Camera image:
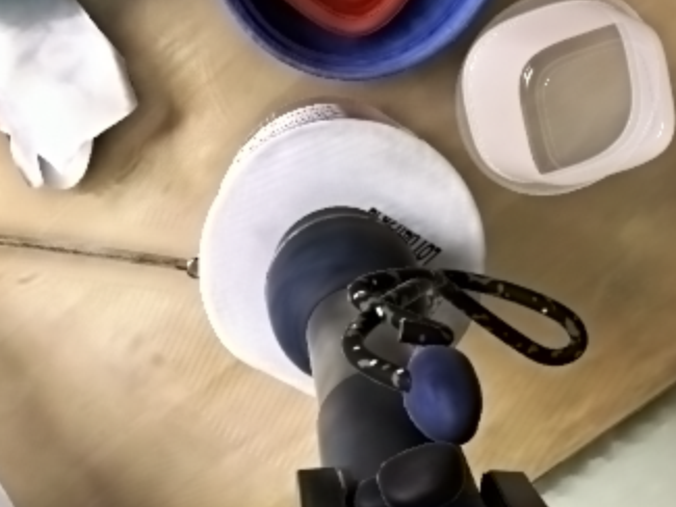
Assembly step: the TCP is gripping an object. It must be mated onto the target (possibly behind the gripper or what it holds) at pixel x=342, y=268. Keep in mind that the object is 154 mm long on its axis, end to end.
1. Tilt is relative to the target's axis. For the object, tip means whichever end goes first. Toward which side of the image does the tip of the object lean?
Left

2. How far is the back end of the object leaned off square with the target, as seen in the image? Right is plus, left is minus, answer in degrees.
2°

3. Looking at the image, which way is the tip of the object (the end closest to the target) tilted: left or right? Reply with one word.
left

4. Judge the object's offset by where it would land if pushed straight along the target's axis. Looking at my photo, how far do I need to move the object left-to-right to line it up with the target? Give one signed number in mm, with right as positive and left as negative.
+1.7 mm

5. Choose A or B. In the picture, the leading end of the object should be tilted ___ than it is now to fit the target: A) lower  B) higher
A
